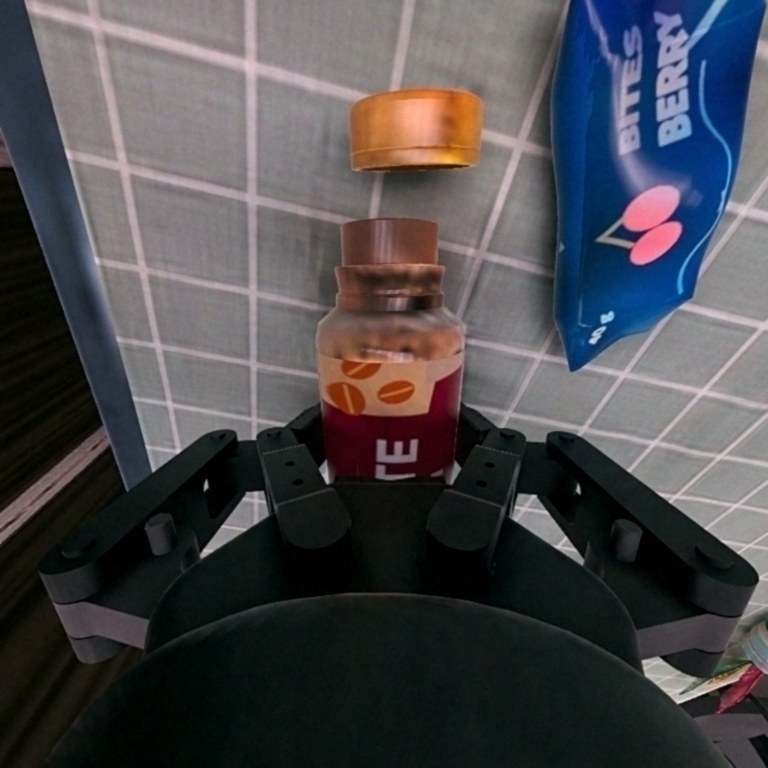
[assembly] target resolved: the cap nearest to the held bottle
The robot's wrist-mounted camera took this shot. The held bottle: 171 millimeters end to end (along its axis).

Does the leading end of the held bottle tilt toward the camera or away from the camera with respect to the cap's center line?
Away
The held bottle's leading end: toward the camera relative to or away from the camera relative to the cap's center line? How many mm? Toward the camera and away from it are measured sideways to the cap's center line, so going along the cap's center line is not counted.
Unclear from this view: probably between 10 mm toward and 11 mm away. I'd look again from closer, or from another side.
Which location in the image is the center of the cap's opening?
(414, 168)
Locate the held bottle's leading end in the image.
(389, 226)
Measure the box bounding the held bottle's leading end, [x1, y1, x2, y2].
[340, 217, 438, 232]
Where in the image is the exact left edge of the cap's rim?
(359, 170)
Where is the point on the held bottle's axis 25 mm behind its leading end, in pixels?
(389, 302)
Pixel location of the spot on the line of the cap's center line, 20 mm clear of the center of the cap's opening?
(412, 239)
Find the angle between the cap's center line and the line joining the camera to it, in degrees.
87.6
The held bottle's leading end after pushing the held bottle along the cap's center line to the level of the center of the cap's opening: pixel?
(388, 169)
